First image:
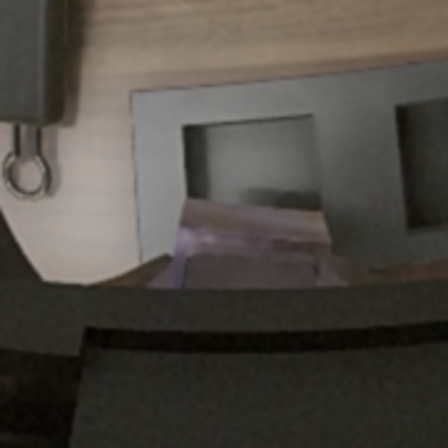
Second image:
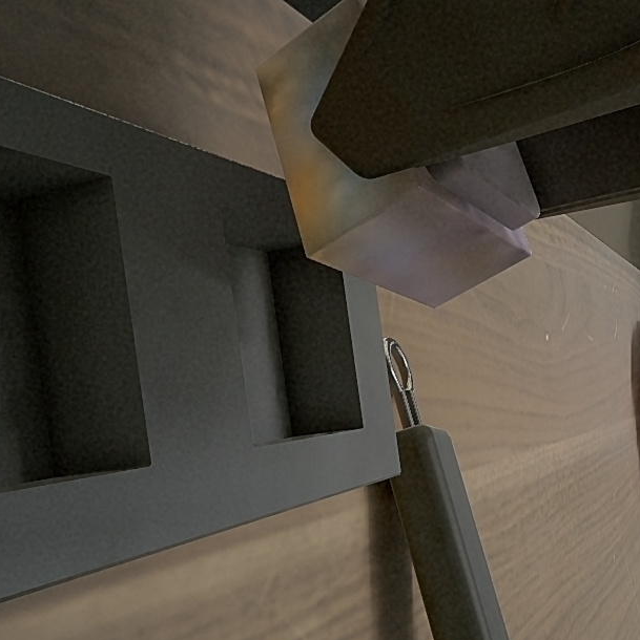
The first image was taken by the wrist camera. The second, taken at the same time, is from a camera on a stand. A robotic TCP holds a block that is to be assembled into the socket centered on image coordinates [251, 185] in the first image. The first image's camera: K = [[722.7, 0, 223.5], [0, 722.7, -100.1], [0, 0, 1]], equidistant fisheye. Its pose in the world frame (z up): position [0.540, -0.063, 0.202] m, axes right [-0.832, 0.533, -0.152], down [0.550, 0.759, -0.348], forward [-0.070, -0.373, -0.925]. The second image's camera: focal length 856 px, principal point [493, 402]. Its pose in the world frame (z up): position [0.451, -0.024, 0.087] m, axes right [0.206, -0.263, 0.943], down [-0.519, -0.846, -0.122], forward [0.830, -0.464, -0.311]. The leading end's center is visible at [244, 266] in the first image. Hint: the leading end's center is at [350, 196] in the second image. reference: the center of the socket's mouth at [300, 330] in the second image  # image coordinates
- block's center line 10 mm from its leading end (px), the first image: [245, 284]
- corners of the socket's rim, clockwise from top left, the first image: [181, 125], [313, 113], [324, 245], [190, 254]
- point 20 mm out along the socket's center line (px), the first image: [241, 188]
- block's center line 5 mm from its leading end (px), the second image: [375, 180]
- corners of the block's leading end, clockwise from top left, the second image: [253, 67], [384, 150], [434, 309], [305, 258]
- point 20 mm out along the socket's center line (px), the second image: [418, 310]
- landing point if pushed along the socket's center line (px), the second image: [290, 210]
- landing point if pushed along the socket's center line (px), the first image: [250, 260]
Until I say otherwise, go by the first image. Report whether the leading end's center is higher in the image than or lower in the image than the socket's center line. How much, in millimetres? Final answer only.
lower, 19.3 mm
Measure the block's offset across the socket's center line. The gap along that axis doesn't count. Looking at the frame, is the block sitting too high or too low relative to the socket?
Too low
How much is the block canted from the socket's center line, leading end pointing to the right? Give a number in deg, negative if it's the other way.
-7
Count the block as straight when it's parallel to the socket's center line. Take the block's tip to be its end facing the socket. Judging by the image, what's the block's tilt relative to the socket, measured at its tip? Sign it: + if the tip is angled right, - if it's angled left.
-7°
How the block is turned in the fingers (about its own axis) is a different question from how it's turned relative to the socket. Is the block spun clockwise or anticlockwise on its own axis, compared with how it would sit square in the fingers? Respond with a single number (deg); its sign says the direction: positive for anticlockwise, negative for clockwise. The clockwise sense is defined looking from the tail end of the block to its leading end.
-7
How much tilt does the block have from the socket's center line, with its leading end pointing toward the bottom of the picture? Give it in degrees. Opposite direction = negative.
-16
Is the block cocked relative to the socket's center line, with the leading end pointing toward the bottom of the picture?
no
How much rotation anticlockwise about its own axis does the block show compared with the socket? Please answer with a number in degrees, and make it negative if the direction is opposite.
-13
